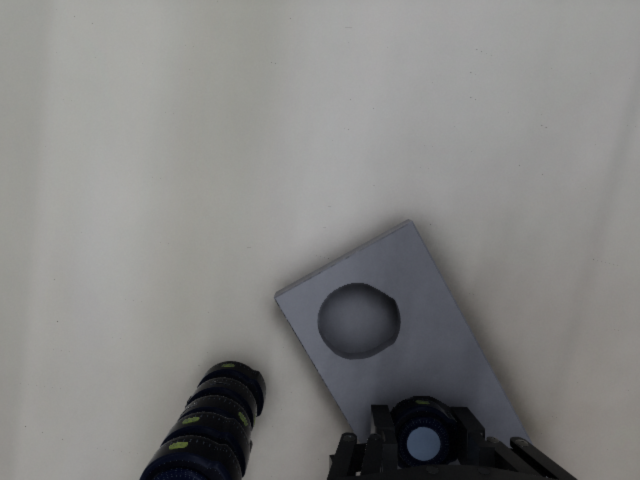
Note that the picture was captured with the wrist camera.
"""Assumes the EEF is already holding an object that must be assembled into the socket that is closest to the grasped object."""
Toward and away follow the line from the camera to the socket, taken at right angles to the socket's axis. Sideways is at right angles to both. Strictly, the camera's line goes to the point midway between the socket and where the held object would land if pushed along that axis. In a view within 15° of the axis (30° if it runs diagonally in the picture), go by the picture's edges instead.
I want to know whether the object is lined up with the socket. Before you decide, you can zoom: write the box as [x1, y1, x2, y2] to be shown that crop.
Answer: [330, 320, 490, 480]
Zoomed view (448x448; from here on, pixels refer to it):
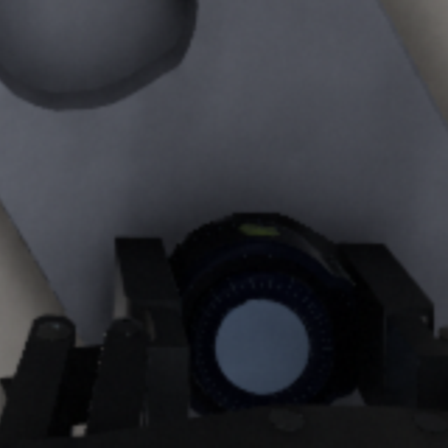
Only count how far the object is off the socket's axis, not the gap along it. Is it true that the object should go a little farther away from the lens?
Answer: Yes
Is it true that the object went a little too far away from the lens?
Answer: No
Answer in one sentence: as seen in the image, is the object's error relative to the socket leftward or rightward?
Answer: Its error is leftward.
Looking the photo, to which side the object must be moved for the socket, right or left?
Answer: Right
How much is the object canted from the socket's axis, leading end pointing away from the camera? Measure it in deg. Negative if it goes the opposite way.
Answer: +7
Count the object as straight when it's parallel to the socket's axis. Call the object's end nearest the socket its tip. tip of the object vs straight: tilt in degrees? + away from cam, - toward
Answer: +7°
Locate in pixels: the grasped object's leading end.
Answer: (250, 309)
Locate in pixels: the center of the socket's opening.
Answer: (258, 313)
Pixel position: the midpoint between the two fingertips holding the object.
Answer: (253, 304)
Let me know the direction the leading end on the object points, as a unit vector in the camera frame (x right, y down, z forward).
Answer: [0.02, 0.00, 1.00]
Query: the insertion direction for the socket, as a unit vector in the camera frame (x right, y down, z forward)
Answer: [0.01, -0.13, 0.99]
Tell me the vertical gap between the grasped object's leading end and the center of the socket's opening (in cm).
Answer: 0.33 cm
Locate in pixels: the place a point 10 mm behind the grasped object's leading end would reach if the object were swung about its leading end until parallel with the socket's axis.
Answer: (265, 349)
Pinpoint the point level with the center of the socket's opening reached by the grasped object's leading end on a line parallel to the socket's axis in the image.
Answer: (245, 297)
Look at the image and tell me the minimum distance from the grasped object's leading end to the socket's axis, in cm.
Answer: 0.34 cm
